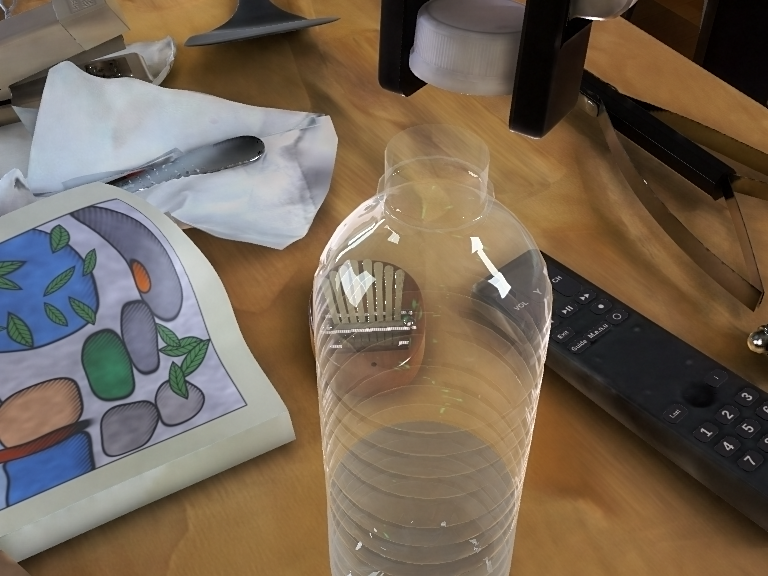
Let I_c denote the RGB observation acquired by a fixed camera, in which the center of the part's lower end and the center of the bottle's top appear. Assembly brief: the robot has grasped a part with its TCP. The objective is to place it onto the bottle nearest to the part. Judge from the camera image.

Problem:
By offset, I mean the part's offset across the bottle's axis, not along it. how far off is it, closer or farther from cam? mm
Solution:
farther, 3.2 mm
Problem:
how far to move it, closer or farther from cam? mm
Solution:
closer, 3.2 mm
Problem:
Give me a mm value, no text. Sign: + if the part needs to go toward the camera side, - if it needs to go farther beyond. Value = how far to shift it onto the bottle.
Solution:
3.2
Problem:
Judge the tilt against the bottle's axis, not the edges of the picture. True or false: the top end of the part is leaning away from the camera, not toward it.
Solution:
True
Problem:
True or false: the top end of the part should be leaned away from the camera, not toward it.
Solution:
False
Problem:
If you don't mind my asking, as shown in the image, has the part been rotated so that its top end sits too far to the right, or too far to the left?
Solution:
Its top end sits 3.1° too far to the right.
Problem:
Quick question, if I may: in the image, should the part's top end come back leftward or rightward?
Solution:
It should come back 3.1° leftward.
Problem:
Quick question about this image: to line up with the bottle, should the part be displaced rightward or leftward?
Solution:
It should be displaced leftward.
